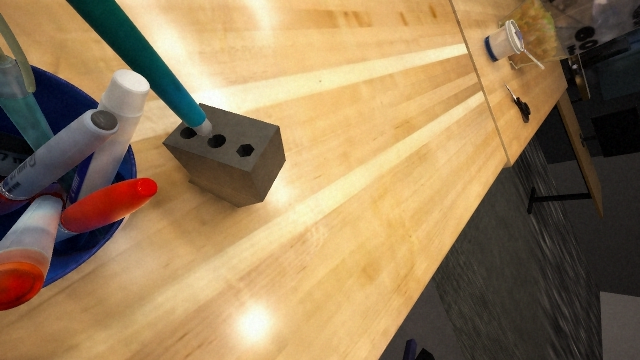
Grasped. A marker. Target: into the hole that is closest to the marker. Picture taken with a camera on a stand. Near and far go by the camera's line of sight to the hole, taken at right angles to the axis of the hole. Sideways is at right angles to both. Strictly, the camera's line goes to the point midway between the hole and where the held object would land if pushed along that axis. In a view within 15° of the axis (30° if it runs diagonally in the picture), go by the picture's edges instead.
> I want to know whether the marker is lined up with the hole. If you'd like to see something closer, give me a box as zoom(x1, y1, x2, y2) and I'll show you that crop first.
zoom(160, 80, 260, 180)
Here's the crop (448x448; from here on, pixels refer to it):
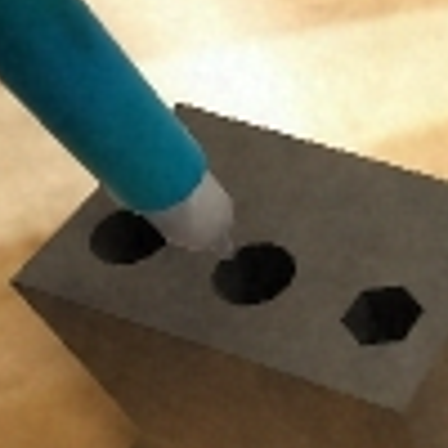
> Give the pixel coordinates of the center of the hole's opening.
(253, 273)
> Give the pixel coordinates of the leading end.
(232, 256)
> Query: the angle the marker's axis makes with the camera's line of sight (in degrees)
47°
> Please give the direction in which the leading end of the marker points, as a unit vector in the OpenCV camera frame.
[0.11, 0.44, 0.89]
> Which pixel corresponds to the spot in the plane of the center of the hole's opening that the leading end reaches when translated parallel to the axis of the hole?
(247, 283)
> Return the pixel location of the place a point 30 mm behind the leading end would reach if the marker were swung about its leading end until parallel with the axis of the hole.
(113, 53)
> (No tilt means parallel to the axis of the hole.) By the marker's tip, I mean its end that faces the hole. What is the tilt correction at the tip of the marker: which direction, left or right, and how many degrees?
Left, 9°
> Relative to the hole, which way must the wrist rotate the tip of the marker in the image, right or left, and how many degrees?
Left, 9 degrees
